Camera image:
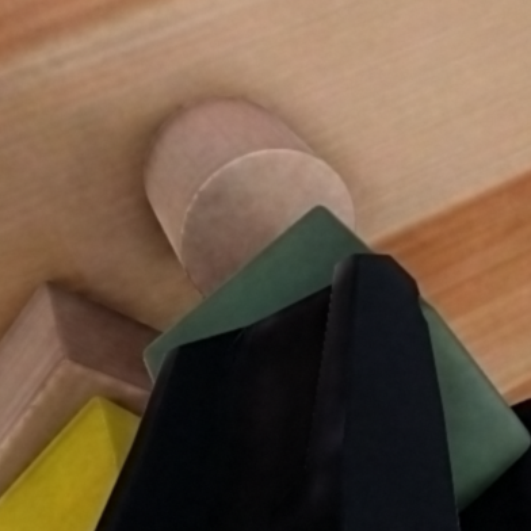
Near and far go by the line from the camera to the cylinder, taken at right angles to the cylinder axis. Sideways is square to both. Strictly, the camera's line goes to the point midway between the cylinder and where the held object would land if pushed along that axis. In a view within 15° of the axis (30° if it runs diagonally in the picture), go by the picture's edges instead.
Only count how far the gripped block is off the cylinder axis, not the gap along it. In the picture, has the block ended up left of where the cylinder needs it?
Yes
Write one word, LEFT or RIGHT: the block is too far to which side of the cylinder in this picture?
LEFT
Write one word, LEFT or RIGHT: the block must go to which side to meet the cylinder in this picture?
RIGHT
